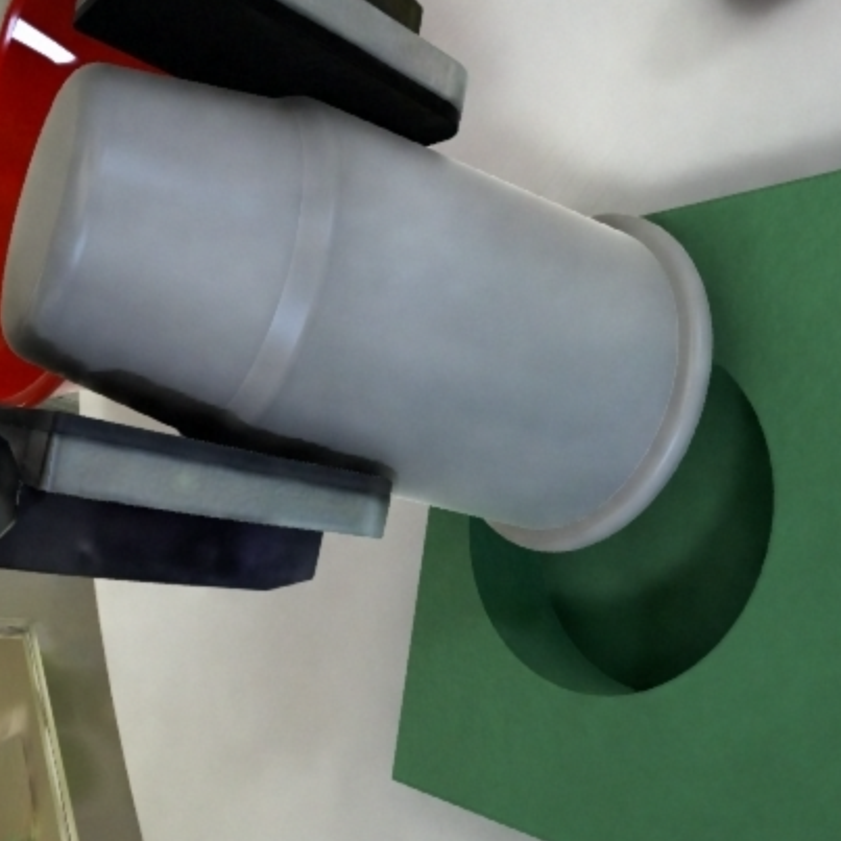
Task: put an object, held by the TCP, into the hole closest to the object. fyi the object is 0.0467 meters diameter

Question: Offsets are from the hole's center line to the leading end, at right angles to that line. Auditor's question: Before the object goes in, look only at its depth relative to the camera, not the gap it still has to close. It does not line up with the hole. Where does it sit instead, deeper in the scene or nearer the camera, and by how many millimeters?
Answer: Deeper in the scene, 6.6 mm
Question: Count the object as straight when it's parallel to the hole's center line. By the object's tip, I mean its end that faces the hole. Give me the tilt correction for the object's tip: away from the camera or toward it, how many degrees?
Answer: Away from the camera, 7°
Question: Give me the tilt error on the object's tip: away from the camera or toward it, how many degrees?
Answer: Toward the camera, 7°
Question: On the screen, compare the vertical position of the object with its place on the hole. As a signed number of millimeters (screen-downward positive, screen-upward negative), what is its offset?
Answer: -15.1 mm
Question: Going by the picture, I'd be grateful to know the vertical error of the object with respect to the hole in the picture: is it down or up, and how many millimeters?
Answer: Up, 15.1 mm
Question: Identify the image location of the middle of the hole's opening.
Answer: [599, 507]
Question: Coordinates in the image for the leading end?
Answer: [578, 385]
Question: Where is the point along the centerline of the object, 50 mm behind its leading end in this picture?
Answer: [244, 274]
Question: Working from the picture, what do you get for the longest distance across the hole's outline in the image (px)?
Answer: 368 px
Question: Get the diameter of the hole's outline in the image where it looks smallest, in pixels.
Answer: 299 px
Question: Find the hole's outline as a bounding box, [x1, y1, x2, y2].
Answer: [469, 332, 773, 695]
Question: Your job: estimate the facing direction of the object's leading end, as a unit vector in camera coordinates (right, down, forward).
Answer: [0.80, 0.20, 0.56]
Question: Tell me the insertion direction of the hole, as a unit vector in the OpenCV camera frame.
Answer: [0.72, 0.19, 0.66]
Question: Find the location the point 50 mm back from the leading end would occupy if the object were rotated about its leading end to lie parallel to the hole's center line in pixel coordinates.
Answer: [273, 267]
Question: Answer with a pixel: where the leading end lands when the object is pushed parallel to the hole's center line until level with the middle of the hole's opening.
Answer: [597, 392]
